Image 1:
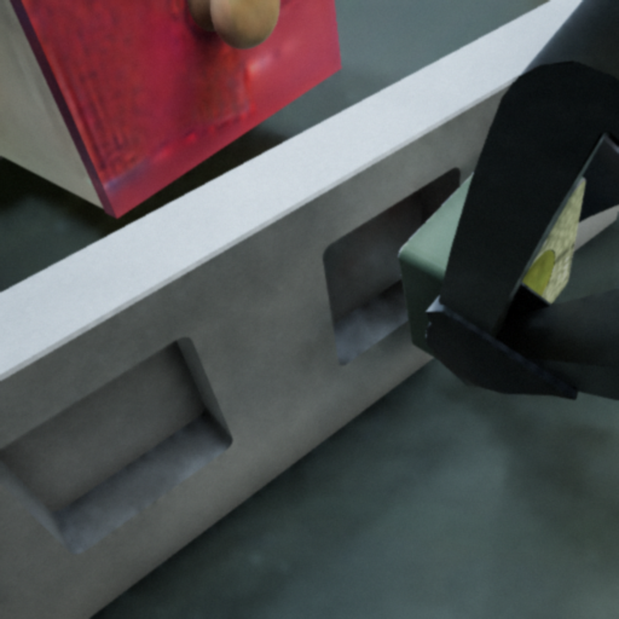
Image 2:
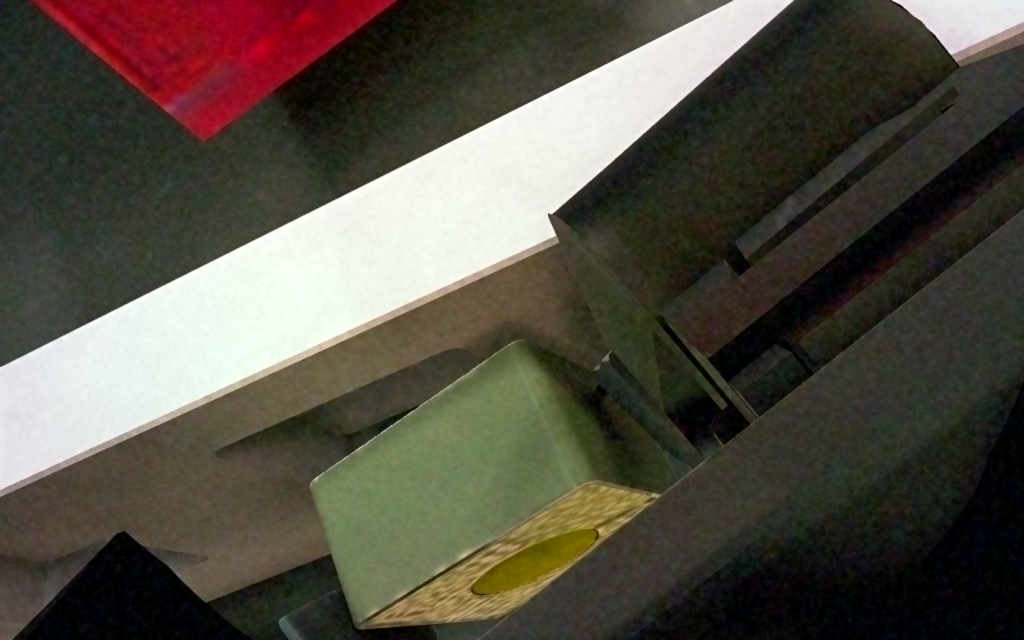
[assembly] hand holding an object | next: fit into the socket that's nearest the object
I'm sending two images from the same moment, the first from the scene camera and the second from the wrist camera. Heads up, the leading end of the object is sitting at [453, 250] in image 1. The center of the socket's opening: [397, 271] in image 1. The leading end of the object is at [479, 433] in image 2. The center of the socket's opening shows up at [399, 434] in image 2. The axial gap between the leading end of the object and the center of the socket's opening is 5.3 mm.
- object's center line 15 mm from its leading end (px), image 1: [509, 277]
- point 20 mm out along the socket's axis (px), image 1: [460, 316]
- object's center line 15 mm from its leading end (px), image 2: [520, 525]
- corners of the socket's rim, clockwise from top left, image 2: [207, 454], [459, 343], [559, 418], [356, 500]
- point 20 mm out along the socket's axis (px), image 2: [427, 560]
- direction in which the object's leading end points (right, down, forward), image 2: [-0.39, -0.80, 0.46]
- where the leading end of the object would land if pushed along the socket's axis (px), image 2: [471, 400]
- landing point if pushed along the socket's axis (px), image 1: [437, 240]
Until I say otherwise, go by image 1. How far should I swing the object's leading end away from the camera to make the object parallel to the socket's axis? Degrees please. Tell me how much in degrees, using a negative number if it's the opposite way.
6
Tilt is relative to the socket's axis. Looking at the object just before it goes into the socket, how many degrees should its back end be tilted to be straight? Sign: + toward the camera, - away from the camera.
+6°
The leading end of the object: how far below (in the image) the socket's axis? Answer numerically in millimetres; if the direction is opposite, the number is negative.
-11.3
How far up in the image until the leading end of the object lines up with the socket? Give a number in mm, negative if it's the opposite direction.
-11.3
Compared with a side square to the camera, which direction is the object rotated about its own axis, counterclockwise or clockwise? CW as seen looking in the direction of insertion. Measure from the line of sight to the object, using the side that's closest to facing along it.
clockwise
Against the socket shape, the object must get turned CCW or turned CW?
CW
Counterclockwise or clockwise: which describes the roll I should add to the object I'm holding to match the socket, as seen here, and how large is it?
Clockwise, 8°.
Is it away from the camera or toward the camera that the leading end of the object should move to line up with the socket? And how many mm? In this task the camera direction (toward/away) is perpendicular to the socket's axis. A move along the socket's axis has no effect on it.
7.0 mm toward
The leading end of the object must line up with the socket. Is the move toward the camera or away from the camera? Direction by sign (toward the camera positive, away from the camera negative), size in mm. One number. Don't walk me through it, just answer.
7.0
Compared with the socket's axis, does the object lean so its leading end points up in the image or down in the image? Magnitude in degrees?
6° down
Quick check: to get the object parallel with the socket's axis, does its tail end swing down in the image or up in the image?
down
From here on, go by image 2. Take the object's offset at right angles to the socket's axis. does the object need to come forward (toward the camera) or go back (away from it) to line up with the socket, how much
back, 6.2 mm
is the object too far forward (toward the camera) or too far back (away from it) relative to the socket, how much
too far forward, 6.2 mm
